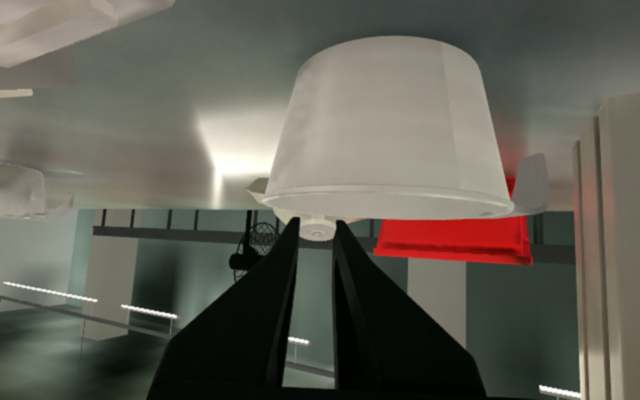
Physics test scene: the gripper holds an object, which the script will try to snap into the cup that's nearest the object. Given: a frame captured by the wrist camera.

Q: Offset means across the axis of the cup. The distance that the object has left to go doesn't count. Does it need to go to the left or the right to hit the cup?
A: right

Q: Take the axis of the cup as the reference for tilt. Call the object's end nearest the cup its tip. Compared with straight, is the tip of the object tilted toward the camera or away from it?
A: The tip is tilted 23° away from the camera.

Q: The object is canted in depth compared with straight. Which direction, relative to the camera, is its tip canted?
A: Away from the camera

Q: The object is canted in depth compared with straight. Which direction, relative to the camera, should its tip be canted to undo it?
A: Toward the camera
